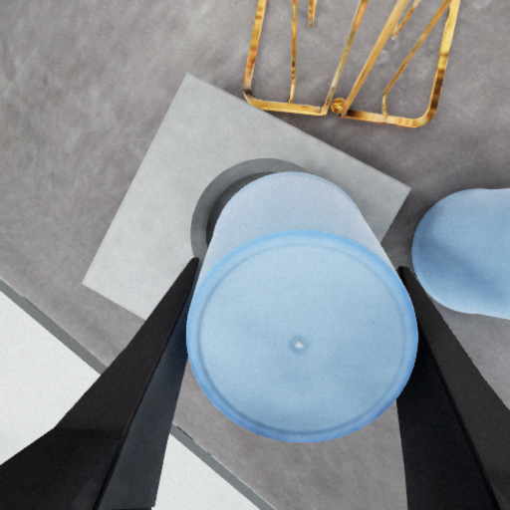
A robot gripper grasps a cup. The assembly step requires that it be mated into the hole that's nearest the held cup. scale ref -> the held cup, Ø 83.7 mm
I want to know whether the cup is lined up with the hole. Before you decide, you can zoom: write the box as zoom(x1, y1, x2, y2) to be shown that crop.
zoom(170, 140, 480, 450)
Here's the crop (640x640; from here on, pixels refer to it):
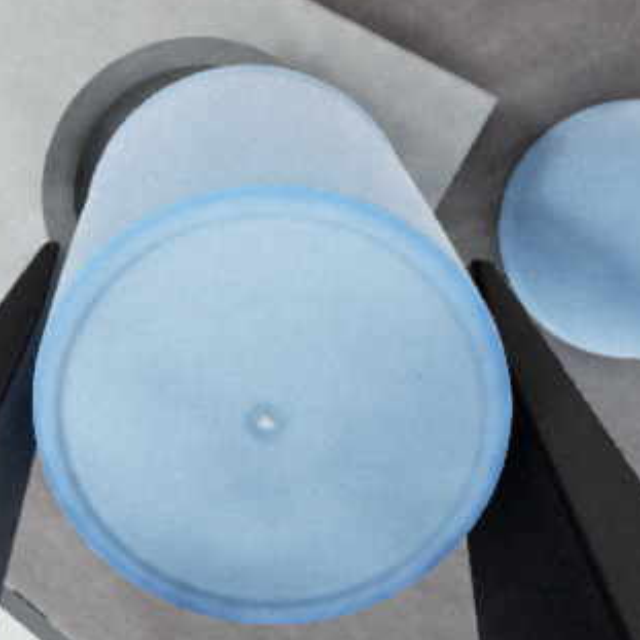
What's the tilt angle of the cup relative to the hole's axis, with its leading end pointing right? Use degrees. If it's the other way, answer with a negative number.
-1
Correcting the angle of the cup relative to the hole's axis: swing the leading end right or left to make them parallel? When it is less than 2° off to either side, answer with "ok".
ok
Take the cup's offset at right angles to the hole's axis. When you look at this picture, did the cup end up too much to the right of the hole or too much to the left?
right
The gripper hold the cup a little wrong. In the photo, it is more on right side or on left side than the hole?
Right side
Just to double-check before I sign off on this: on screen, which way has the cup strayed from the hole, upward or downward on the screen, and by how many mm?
Downward, 9.5 mm
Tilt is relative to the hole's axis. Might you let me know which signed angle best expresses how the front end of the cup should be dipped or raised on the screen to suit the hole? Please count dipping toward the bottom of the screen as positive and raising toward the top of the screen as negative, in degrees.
+10°
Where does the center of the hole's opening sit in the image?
(194, 194)
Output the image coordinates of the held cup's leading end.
(245, 230)
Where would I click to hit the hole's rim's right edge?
(353, 194)
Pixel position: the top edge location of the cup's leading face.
(247, 65)
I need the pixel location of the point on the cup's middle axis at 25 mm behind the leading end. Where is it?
(248, 253)
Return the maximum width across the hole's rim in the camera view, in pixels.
313
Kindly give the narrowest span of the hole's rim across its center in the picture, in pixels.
309
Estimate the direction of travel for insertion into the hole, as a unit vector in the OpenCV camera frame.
[0.09, -0.04, 1.00]
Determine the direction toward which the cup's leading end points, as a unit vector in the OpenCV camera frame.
[0.07, -0.22, 0.97]
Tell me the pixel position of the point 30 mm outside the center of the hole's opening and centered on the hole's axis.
(186, 192)
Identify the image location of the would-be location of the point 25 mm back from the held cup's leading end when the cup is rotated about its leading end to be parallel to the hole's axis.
(246, 234)
